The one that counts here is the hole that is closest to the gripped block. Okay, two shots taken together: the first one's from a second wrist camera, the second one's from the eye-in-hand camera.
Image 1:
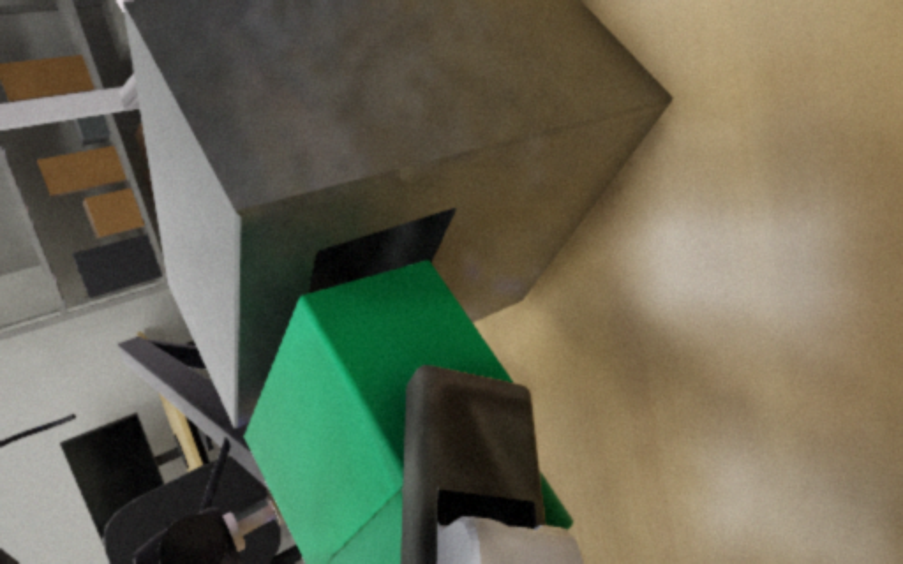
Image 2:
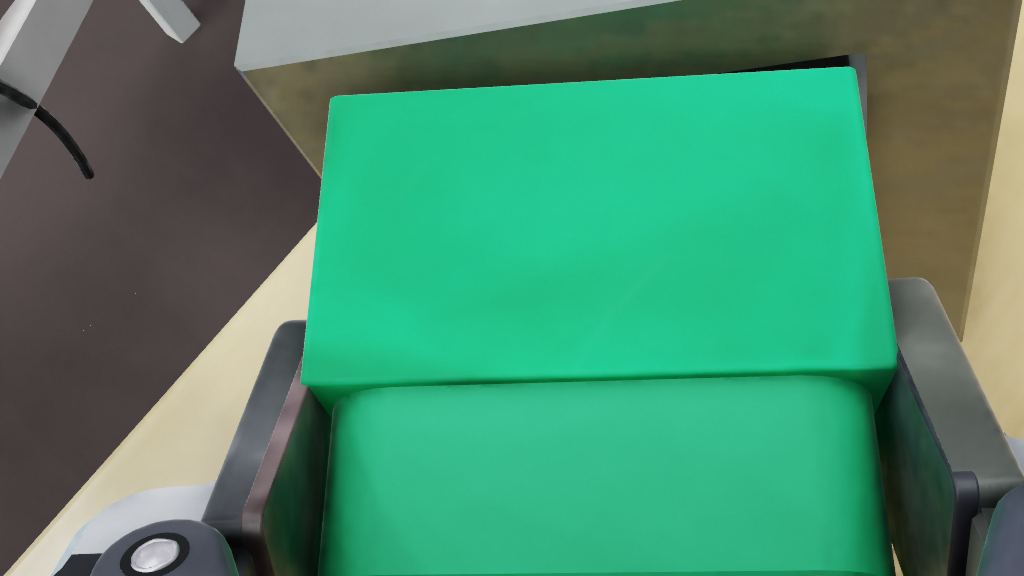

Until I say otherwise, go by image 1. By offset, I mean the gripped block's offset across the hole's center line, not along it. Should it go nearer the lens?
No

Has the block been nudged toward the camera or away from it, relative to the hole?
Toward it

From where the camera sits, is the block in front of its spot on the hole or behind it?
in front

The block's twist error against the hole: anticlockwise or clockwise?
The twist error is clockwise.

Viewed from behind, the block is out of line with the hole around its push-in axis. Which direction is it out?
Clockwise

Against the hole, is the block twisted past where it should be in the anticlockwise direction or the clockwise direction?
clockwise

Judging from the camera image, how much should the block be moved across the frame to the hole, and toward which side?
12.7 mm toward the right

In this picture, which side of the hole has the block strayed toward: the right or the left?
It has strayed toward the left.

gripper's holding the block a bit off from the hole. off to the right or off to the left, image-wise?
to the left
